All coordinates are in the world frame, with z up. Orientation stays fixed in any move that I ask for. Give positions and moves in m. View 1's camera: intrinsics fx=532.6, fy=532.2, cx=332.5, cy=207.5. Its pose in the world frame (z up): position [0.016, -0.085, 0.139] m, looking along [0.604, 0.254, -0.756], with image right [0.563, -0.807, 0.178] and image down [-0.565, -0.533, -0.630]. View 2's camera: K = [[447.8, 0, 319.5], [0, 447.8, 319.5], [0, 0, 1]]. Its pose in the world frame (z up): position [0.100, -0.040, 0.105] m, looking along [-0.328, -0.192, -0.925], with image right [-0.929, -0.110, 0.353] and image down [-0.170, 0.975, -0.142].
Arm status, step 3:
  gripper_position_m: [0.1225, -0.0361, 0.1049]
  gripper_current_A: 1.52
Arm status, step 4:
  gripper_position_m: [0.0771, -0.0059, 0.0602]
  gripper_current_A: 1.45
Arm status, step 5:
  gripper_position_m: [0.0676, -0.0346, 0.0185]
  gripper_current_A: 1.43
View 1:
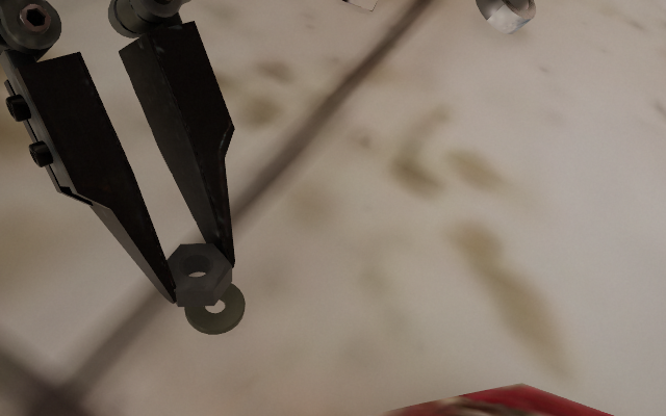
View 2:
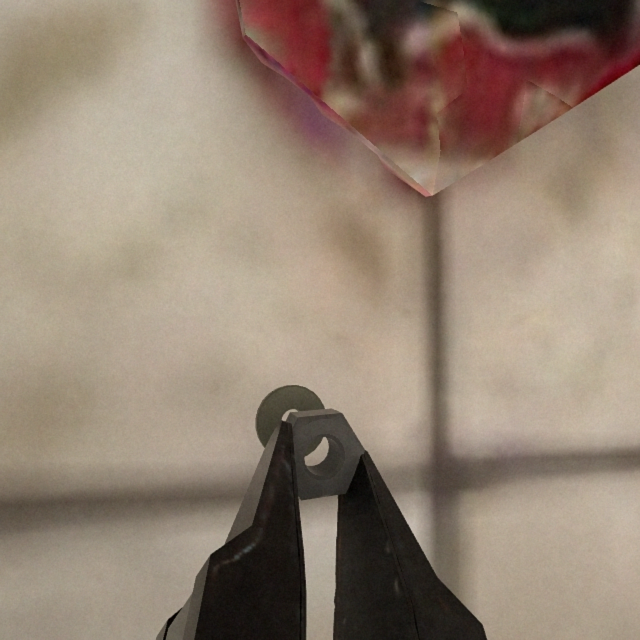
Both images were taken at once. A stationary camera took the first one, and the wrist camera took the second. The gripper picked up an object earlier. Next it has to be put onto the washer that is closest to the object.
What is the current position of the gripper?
[0.0676, -0.0346, 0.0185]
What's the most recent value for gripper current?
1.43 A
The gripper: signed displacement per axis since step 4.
[-0.0095, -0.0287, -0.0417]
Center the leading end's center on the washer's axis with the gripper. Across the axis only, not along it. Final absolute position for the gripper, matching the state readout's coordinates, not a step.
[0.0694, -0.0389, 0.0185]
